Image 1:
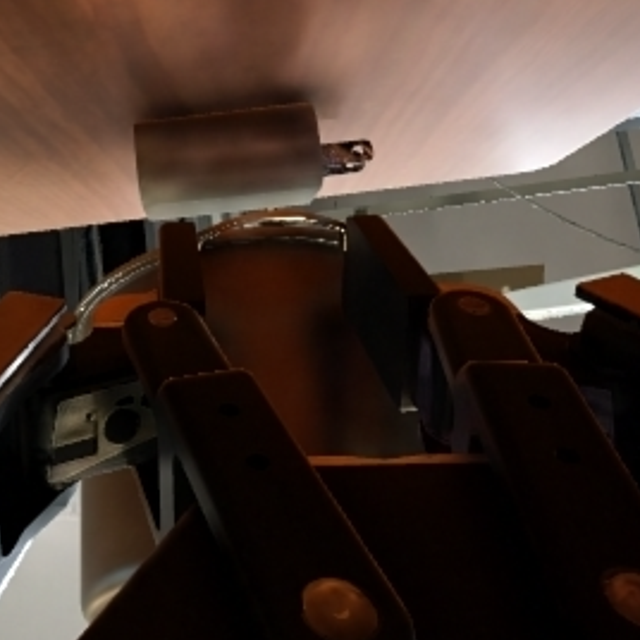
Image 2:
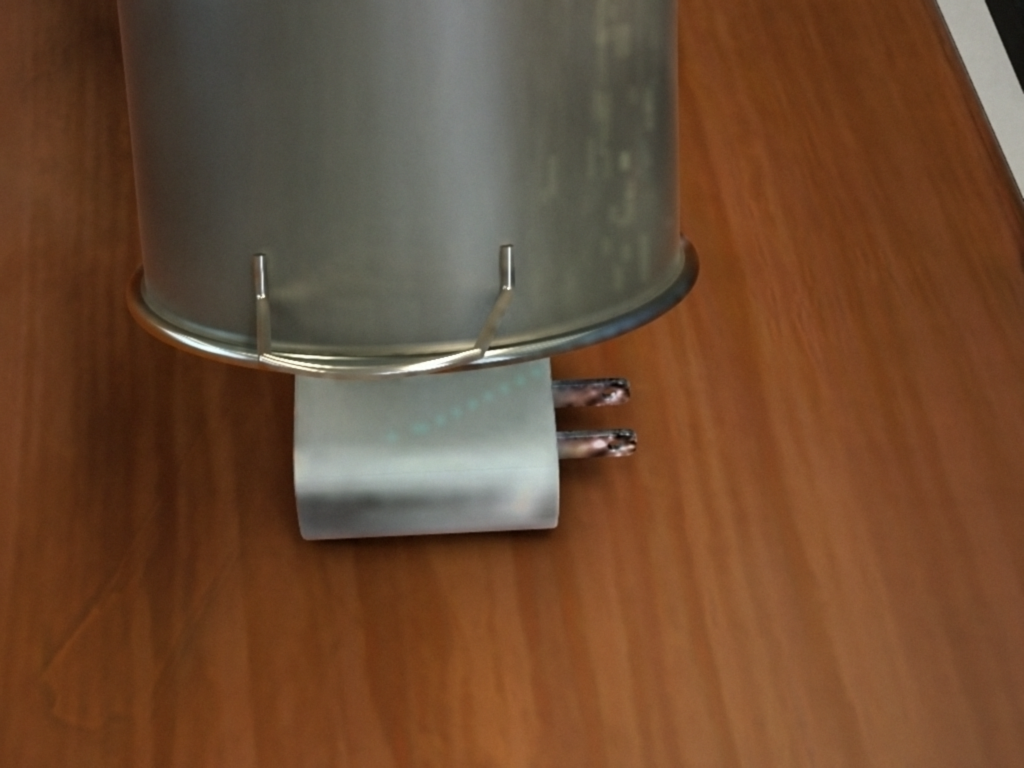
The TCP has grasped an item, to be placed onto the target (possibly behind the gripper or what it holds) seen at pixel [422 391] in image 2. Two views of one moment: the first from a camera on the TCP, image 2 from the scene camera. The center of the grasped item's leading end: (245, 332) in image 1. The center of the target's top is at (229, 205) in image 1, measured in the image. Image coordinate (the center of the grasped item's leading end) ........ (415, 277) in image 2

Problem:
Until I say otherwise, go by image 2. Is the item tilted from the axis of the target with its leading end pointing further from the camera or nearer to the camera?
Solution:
nearer
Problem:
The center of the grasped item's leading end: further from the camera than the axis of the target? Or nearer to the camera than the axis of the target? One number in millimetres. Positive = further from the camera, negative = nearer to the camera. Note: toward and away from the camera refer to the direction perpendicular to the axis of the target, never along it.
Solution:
-4.6
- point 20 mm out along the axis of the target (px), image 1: (239, 278)
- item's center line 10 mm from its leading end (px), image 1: (250, 366)
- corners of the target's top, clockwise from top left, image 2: (293, 337), (547, 326), (558, 448), (290, 460)
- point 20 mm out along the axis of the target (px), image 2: (417, 316)
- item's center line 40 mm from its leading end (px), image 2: (401, 42)
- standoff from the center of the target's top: 34.1 mm
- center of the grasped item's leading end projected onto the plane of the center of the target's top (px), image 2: (423, 410)
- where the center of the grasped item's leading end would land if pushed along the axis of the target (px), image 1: (229, 208)
